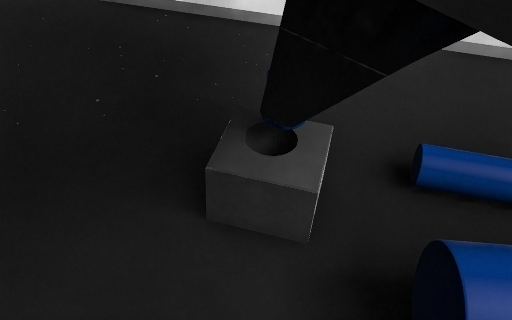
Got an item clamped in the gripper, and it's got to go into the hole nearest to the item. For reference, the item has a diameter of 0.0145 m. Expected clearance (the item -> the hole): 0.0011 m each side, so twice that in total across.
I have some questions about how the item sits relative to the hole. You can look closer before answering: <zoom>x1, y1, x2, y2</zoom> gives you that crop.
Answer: <zoom>210, 80, 340, 210</zoom>
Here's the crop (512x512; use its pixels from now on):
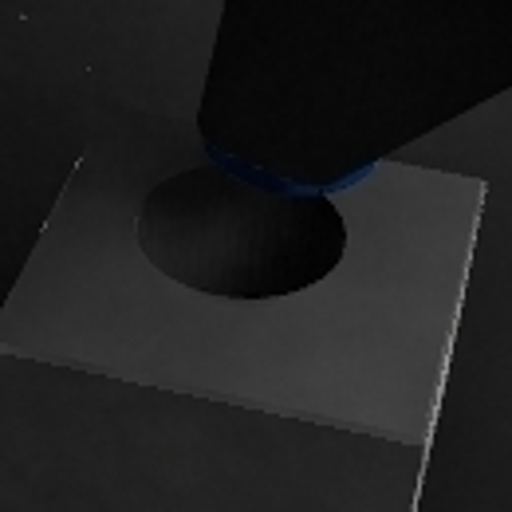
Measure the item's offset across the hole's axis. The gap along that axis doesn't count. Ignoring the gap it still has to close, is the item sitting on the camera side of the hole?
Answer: No
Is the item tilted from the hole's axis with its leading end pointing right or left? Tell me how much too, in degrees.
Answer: Left, 0.9 degrees
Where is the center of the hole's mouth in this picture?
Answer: [240, 228]
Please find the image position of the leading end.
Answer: [290, 143]
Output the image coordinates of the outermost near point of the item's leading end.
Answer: [285, 198]
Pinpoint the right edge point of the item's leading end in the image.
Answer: [381, 153]
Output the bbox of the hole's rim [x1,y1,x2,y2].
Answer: [134, 164, 346, 298]
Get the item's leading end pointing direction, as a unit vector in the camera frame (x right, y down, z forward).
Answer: [-0.07, 0.75, 0.66]
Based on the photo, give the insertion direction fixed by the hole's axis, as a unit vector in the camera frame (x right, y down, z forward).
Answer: [-0.06, 0.74, 0.67]
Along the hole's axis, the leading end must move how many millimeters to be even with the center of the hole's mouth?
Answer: 4 mm
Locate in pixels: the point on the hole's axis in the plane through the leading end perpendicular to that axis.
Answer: [244, 192]
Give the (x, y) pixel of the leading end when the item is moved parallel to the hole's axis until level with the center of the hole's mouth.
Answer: [286, 179]
